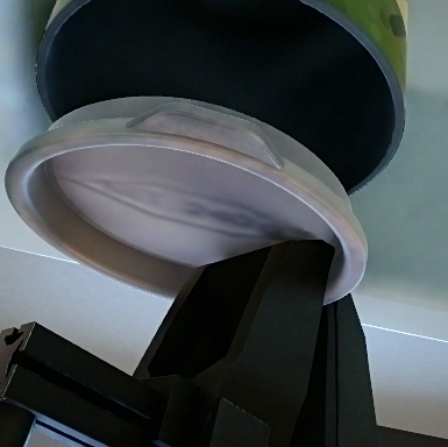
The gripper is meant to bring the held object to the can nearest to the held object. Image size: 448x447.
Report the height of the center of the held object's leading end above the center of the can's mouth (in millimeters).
7.9 mm

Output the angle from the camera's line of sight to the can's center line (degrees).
51 degrees

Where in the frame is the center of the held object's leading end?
[195, 197]

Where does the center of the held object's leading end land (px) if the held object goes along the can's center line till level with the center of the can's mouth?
[203, 163]

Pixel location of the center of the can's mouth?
[215, 121]

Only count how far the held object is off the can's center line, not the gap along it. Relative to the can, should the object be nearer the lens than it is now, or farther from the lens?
Nearer

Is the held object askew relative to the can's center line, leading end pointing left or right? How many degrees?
Right, 3 degrees

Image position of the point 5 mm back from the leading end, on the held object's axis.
[189, 221]

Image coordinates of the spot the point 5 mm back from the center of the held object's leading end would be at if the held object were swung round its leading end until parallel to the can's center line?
[190, 220]

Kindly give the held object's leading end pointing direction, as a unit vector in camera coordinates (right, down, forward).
[0.22, -0.87, 0.44]

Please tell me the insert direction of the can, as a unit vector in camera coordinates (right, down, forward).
[0.16, -0.85, 0.50]

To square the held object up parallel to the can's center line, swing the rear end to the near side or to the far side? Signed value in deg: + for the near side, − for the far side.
4
